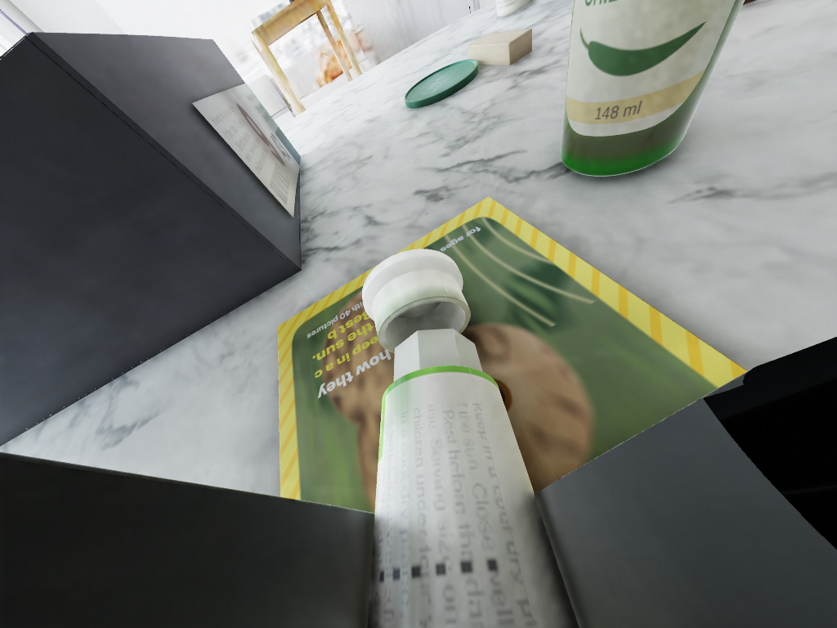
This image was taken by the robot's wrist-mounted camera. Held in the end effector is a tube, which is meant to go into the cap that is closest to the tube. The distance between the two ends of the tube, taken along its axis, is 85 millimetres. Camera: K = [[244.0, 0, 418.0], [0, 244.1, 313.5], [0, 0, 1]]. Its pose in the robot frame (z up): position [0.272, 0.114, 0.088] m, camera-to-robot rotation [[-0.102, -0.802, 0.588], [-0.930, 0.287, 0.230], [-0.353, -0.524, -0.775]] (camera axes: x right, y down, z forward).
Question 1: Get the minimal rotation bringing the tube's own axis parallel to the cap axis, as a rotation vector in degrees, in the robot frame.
[2, -14, 7]

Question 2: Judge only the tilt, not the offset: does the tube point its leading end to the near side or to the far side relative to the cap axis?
far side

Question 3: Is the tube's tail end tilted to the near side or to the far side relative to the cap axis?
near side

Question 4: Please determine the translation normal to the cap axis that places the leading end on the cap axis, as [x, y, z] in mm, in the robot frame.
[0.0, -0.5, 2.4]

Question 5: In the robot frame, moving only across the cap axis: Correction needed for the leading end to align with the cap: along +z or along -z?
+z

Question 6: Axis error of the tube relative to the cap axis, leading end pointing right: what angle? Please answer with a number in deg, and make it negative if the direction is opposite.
+9

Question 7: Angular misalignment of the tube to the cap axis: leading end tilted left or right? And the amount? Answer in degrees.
9° right

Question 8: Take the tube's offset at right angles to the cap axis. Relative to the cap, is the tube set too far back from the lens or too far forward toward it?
Too far back from the lens, 2 mm.

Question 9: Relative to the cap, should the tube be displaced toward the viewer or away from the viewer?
Toward the viewer

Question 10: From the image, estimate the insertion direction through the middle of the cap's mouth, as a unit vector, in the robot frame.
[0.99, 0.15, 0.03]
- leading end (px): (434, 356)
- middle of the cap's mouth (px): (425, 329)
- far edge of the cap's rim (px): (432, 348)
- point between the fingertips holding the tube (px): (453, 534)
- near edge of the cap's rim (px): (417, 304)
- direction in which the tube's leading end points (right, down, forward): [-0.05, -0.66, 0.75]
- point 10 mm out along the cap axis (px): (435, 358)
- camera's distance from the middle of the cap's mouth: 7.4 cm
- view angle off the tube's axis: 51°
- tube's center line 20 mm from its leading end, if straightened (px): (458, 428)
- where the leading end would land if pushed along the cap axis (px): (426, 333)
